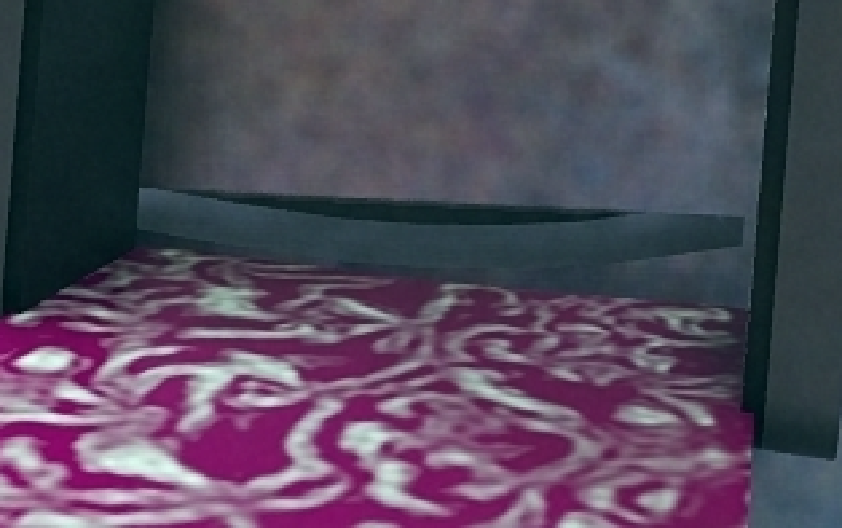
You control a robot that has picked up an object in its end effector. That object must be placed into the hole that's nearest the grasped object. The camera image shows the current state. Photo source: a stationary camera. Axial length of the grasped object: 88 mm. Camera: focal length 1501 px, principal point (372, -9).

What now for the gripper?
Tilt the object's back end 15° right and 3° away from the camera, pivoting on its leading end. Then slide it straight in.
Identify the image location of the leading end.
(430, 278)
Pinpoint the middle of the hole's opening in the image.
(422, 234)
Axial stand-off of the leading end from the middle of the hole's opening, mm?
12.2 mm
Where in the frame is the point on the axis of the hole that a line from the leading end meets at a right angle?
(427, 269)
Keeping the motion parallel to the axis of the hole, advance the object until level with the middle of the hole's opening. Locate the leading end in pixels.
(424, 242)
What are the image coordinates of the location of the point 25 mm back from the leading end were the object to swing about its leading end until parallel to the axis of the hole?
(445, 377)
